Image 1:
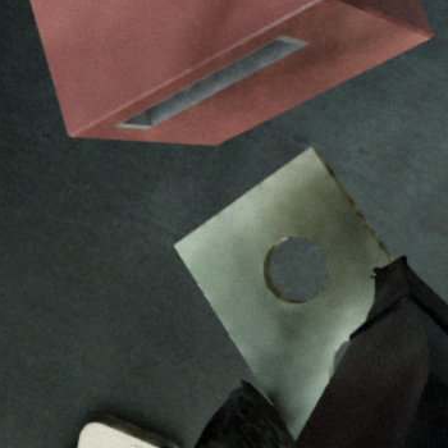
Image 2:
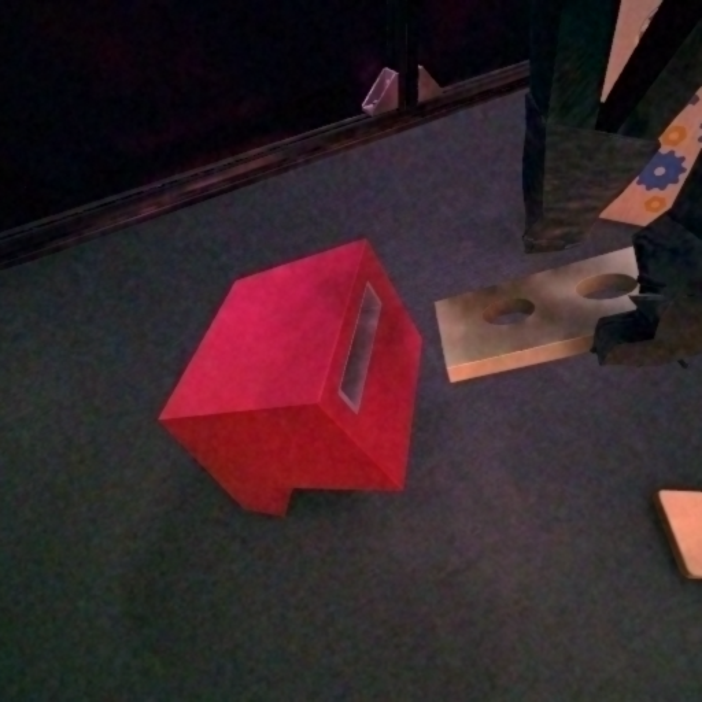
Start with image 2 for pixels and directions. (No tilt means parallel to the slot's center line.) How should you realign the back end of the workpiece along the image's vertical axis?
Tilt it down
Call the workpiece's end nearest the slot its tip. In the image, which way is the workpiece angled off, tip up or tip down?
Tip down
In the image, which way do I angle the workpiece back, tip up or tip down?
Tip up
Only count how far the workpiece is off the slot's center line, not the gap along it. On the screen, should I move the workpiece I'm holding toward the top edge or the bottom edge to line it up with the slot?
top
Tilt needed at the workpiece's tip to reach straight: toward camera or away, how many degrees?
Away, 13.8°
